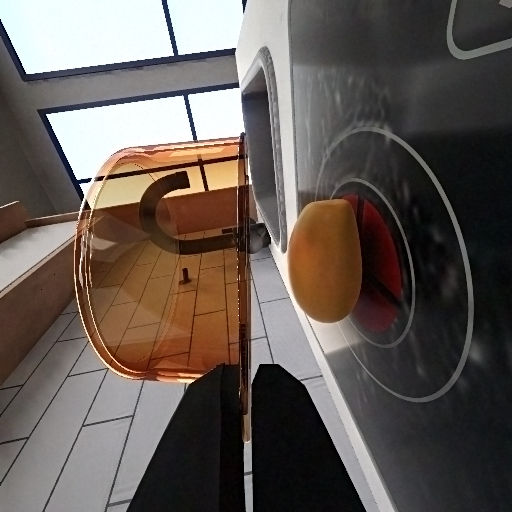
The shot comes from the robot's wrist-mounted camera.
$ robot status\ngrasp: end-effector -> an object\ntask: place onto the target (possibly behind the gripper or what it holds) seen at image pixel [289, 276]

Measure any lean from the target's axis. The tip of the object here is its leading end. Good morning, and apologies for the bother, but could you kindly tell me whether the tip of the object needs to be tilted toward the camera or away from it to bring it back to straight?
Away
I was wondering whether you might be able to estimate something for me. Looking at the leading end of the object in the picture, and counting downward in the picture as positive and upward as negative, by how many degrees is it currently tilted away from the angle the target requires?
+9°
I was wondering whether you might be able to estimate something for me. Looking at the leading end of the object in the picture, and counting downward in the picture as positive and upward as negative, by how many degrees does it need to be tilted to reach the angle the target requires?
-9°
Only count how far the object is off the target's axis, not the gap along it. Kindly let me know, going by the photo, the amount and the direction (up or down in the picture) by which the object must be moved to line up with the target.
Down, 8.6 mm
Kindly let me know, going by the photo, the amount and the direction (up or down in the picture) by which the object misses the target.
Up, 8.6 mm
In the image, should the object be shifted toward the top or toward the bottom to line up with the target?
Toward the bottom
